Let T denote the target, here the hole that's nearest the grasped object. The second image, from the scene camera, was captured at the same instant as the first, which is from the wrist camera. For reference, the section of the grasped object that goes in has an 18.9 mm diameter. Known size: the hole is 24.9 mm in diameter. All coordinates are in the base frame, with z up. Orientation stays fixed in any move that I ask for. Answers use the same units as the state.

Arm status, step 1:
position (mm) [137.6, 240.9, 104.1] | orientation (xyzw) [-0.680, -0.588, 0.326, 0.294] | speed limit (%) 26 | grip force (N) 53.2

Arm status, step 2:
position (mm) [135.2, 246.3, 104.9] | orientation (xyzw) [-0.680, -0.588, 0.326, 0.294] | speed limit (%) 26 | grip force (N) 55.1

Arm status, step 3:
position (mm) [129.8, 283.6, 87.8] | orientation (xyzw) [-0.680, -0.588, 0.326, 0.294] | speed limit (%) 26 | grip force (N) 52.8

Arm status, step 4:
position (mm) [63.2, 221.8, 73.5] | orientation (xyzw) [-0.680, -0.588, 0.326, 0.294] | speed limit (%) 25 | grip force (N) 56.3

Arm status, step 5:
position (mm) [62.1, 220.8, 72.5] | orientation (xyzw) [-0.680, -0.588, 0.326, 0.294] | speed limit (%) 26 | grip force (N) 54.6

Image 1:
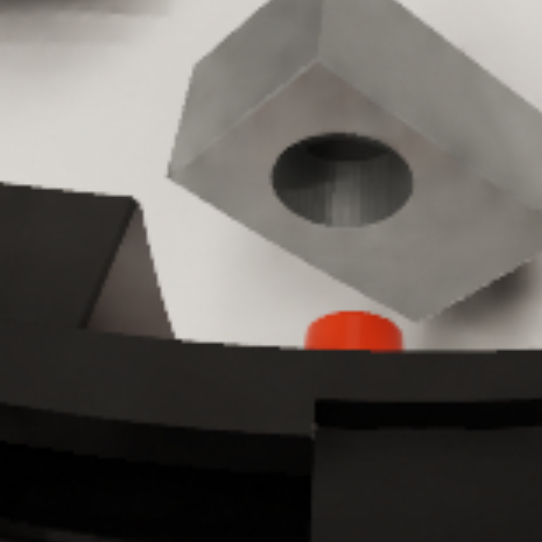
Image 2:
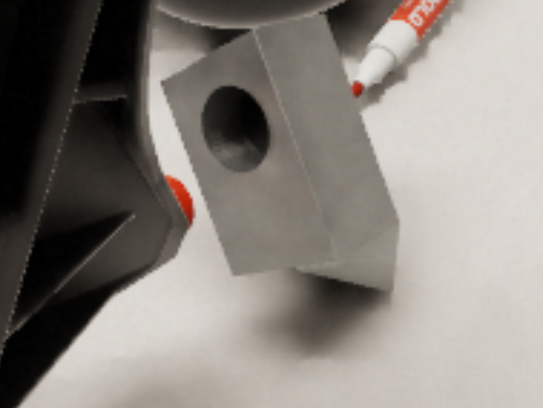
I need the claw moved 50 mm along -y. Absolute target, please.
[62.1, 170.8, 72.5]
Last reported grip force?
54.6 N
